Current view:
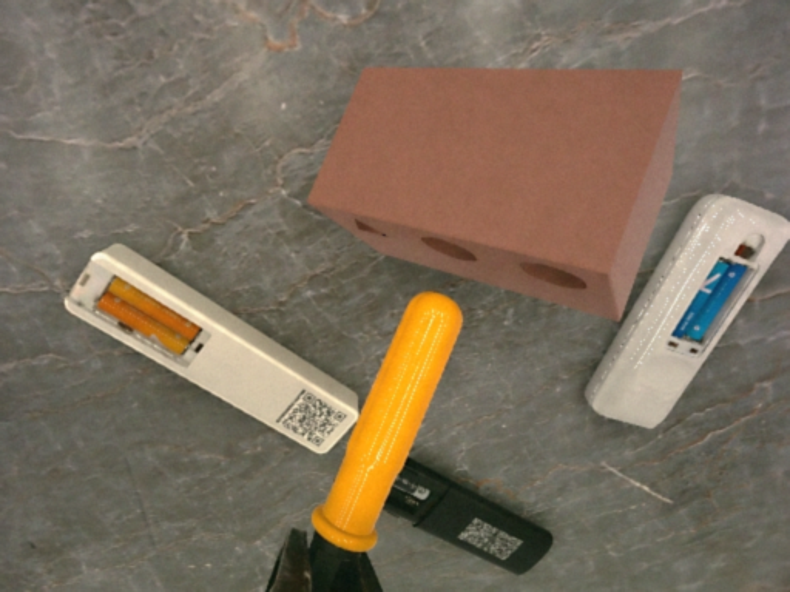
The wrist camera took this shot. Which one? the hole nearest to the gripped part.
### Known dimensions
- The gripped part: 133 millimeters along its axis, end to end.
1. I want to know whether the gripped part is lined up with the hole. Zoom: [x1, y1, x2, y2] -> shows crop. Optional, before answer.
[230, 130, 580, 480]
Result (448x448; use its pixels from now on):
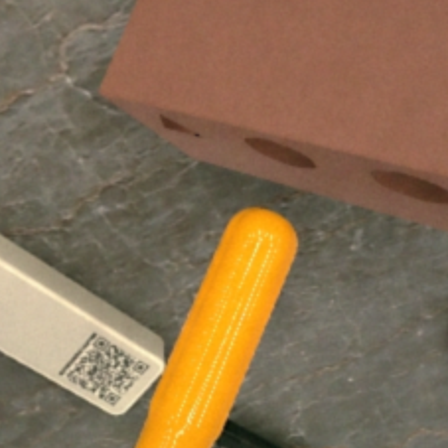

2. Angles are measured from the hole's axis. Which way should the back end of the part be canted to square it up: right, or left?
It should be canted right.

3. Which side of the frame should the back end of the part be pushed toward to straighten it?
Right

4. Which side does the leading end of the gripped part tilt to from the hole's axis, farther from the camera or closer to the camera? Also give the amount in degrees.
1° farther
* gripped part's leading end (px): (272, 212)
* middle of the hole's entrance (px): (280, 153)
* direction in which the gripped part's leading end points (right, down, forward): [0.40, -0.91, 0.10]
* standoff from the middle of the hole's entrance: 14.0 mm
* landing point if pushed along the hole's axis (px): (294, 156)
